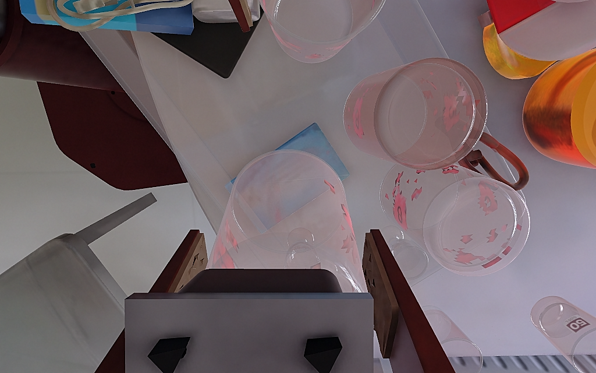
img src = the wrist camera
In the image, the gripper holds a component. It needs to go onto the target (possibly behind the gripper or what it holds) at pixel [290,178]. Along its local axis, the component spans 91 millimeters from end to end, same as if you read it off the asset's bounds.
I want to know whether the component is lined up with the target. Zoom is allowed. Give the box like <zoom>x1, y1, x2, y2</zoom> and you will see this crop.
<zoom>190, 50, 410, 270</zoom>
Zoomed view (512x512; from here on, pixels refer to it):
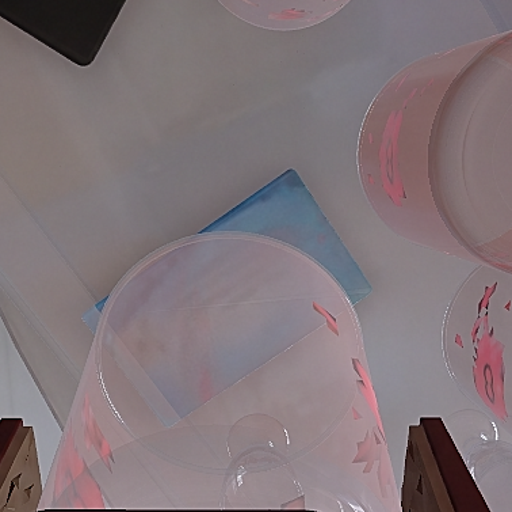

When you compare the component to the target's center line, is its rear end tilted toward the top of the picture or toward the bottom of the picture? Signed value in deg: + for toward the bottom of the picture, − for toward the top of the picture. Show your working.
Leading end at x=229, y=360
50 mm back along its center line: x=224, y=478
If it were straight, that would be at x=225, y=434
The difference has a component of 44.9 px toward the bottom of the picture
At about 4.99 px/mm, that's 44.9 / 4.99 = 9.0 mm
Its rear end leans asin(9.0 / 50) = 10° that way, so its leading end points toward the top of the picture
Answer: 10

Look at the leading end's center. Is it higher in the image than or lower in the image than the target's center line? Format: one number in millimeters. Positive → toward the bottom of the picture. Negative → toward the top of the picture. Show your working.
Leading end at x=229, y=360, target at x=234, y=298
Gap along the axis ≈ 78.1 mm
Pushed straight on, it lands at x=232, y=299
Its miss has a component of 1.0 px toward the bottom of the picture
Scale that way ≈ 2.76 px/mm
Offset = 1.0 / 2.76 = 0.4 mm
Answer: 0.4

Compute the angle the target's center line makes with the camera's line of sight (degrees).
11 degrees

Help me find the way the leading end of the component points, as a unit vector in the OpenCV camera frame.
[-0.01, -0.39, 0.92]
